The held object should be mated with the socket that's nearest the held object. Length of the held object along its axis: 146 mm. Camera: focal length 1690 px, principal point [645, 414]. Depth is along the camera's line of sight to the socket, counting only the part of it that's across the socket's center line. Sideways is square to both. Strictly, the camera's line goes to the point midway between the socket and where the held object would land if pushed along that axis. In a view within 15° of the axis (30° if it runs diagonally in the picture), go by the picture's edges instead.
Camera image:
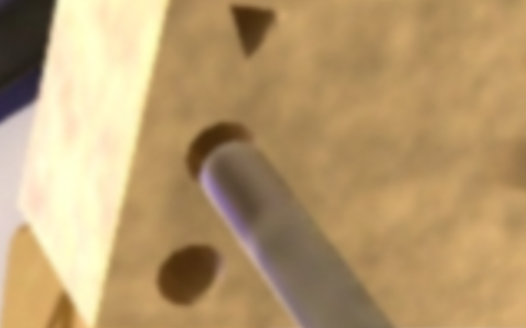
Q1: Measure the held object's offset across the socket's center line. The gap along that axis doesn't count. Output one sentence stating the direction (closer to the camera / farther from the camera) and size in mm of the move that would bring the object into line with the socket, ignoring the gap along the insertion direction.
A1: Move it 5.9 mm farther from the camera.
